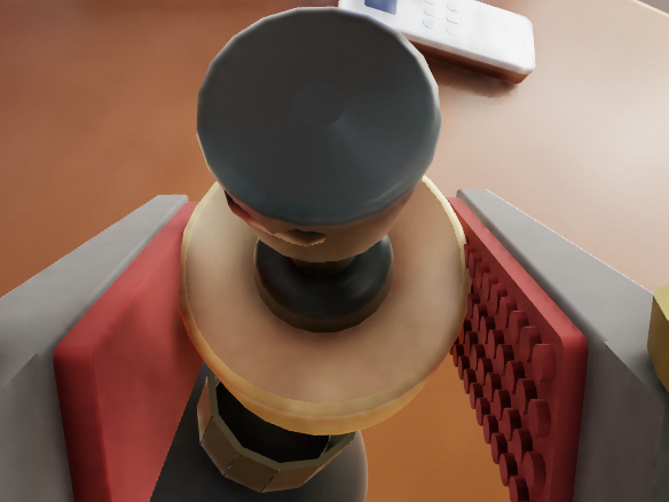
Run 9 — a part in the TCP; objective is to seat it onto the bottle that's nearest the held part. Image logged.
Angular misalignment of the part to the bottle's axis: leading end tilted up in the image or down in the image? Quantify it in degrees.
Up, 11°

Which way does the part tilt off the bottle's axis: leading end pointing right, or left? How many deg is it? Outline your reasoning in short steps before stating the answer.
Leading end at (325,312)
50 mm back along its center line: (320,154)
If it were straight, that would be at (464,81)
The difference has a component of 141.4 px left
At about 10.61 px/mm, that's 141.4 / 10.61 = 13.3 mm
Its top leans asin(13.3 / 50) = 15° that way, so its leading end points right
So: Right, 15°

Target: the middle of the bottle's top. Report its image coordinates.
(287,389)

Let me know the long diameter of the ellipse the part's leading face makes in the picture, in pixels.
241 px

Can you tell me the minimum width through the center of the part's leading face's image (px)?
232 px

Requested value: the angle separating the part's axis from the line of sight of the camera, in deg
16°

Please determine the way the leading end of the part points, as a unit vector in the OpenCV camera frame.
[0.00, 0.32, 0.95]

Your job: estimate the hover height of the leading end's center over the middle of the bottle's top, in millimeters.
34.5 mm

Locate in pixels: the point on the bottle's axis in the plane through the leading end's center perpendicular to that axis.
(336,313)

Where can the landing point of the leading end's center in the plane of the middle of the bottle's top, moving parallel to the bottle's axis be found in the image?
(278,389)

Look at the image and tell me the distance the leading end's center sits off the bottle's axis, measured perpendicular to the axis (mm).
1.8 mm
